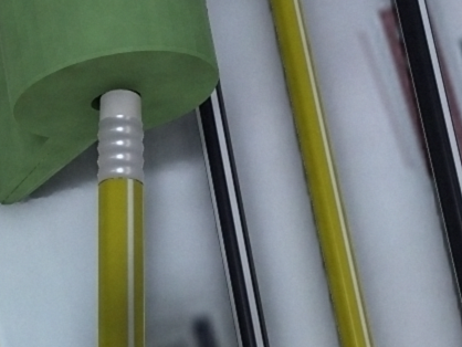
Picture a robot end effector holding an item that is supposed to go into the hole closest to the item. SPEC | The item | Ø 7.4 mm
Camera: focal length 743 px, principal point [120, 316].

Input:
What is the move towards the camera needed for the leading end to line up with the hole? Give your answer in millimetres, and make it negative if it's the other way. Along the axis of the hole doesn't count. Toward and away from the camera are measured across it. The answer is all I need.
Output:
-4

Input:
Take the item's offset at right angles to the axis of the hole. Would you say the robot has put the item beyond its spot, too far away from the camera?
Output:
No

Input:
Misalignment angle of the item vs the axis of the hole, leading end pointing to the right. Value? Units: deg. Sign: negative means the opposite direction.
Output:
9.3

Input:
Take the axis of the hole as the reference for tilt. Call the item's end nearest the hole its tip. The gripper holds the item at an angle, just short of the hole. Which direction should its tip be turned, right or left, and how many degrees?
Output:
Left, 9.3 degrees

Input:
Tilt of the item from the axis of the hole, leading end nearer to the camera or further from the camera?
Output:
Further

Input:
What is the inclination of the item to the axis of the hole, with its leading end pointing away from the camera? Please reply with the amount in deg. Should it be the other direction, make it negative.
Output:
4.1
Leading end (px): [120, 95]
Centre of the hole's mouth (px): [115, 100]
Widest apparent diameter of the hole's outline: 51 px
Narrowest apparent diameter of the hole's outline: 20 px
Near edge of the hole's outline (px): [114, 90]
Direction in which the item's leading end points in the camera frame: [0.00, -0.99, 0.17]
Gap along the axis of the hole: 1 mm
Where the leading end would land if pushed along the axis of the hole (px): [119, 89]
